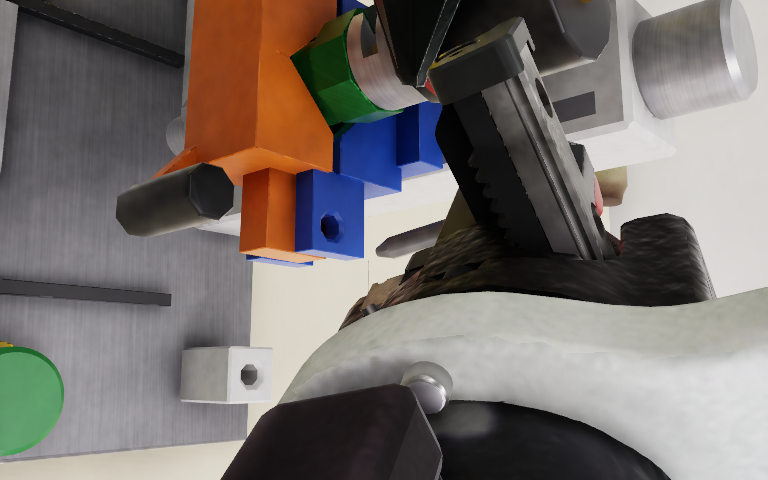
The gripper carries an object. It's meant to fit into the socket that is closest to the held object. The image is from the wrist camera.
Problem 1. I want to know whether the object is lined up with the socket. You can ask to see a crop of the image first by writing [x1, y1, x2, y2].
[310, 190, 460, 340]
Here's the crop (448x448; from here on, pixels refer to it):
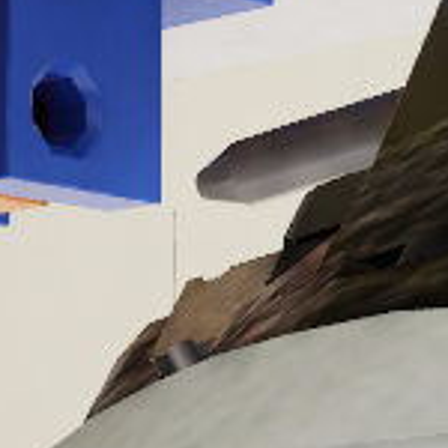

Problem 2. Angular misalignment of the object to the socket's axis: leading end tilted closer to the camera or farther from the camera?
Closer

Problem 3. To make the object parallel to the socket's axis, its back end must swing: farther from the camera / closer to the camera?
Closer

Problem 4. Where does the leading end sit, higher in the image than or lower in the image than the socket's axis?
Lower

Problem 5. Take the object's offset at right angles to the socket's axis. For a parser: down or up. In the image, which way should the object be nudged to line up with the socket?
up
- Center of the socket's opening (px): (67, 108)
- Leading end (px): (200, 187)
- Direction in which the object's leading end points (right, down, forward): [-0.86, 0.28, 0.44]
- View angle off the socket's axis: 45.4 degrees
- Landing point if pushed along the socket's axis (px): (96, 203)
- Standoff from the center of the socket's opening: 14.1 mm

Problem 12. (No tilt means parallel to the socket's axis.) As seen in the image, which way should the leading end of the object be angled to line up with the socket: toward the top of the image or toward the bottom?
top

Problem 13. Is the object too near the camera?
No

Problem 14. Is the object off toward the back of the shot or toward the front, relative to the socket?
Toward the back
